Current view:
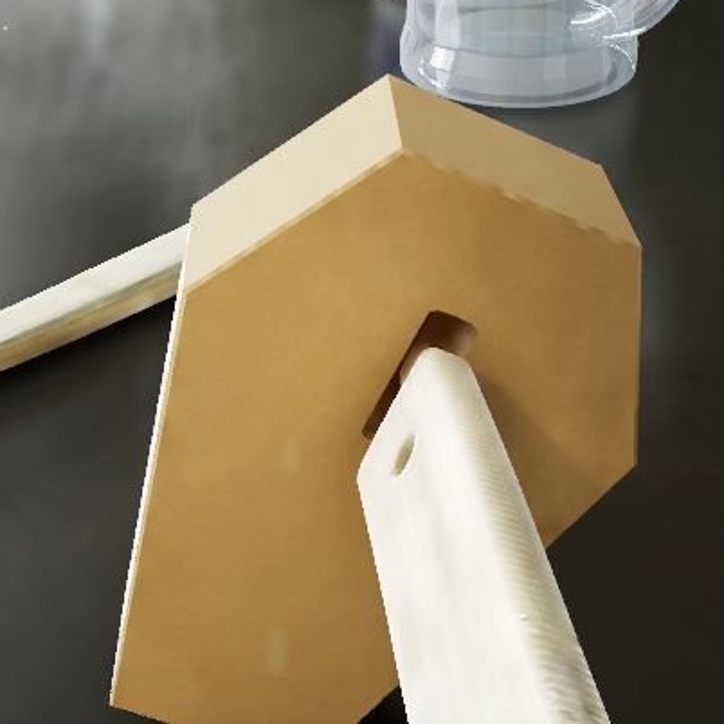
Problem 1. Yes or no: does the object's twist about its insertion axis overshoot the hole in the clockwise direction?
Yes
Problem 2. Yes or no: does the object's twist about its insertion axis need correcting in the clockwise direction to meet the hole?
No
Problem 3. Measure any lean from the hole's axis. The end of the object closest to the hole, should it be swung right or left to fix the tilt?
It should be swung right.
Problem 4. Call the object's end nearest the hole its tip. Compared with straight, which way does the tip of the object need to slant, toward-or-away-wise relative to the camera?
Toward the camera
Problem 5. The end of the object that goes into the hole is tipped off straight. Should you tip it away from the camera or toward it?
toward
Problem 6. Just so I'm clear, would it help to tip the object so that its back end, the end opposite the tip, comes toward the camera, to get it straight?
No
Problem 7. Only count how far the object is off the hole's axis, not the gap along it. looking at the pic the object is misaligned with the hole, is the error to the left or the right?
to the left
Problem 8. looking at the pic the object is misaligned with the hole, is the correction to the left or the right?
to the right
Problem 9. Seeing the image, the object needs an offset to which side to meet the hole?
The right
